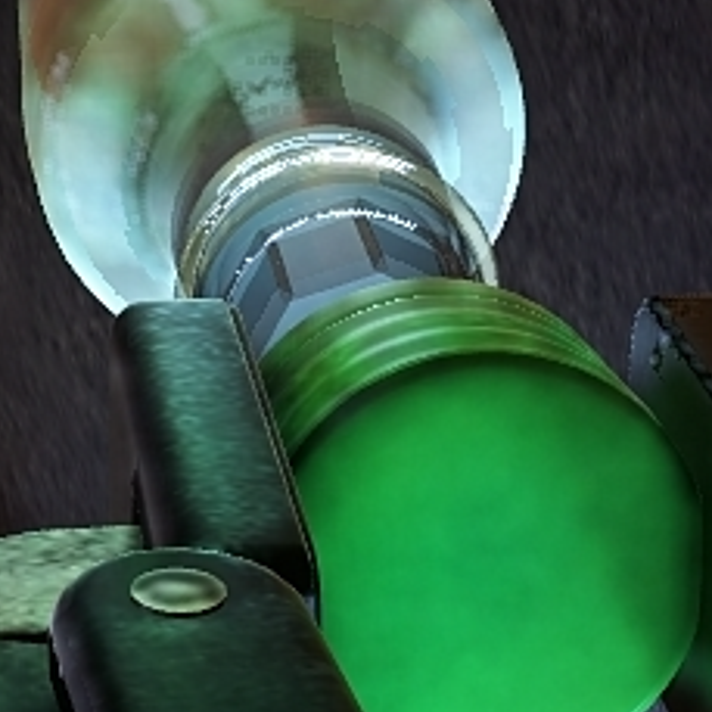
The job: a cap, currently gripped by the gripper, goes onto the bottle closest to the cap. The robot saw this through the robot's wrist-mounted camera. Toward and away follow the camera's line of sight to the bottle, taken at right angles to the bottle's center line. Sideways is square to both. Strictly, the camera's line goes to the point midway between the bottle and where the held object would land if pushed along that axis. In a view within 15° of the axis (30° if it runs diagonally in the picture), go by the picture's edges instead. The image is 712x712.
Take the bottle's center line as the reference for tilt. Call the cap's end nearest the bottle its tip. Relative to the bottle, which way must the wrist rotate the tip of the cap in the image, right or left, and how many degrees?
Right, 4 degrees

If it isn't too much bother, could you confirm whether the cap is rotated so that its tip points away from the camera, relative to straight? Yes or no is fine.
Yes

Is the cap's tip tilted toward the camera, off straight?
No.

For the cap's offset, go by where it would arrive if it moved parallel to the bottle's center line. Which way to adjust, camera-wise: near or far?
Far.

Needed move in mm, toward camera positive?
-6.9 mm

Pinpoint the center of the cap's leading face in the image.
[423, 479]

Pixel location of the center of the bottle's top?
[367, 386]

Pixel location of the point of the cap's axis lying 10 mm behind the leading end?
[455, 529]

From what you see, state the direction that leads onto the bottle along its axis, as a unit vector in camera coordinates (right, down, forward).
[0.05, -0.32, 0.95]

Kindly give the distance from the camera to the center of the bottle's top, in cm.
20.7 cm

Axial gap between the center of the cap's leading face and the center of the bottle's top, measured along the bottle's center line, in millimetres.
32.7 mm

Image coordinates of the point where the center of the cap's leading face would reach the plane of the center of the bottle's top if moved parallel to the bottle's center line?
[354, 298]

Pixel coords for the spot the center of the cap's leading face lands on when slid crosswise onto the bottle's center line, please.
[437, 580]

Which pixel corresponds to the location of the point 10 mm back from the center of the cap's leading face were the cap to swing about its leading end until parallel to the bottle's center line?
[450, 548]
